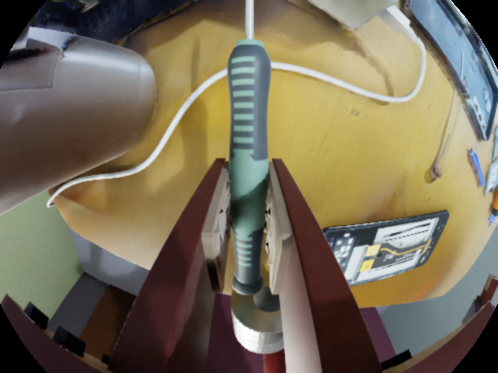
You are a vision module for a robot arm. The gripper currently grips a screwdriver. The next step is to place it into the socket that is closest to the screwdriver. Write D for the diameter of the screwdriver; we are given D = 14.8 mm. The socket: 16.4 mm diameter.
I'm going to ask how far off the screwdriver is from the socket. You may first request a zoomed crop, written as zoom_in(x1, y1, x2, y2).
zoom_in(160, 170, 330, 340)
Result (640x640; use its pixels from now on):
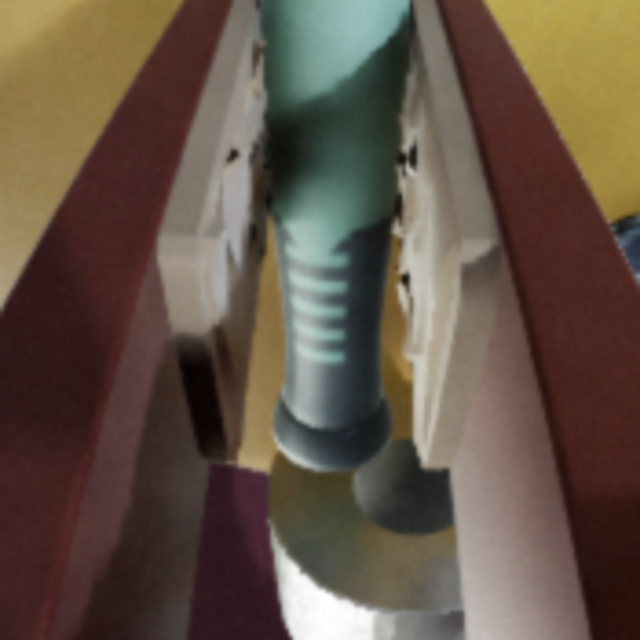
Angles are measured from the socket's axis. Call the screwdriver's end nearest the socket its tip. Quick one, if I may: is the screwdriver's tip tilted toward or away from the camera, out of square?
Toward
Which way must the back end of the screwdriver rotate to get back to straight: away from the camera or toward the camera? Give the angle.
Toward the camera, 3°
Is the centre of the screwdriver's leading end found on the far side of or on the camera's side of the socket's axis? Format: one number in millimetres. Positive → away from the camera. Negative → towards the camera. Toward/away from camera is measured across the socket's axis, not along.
0.7
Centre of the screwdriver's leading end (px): (332, 436)
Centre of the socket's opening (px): (414, 484)
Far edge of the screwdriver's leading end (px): (337, 398)
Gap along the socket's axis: 9.4 mm
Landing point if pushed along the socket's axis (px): (332, 475)
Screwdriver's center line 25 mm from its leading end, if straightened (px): (332, 293)
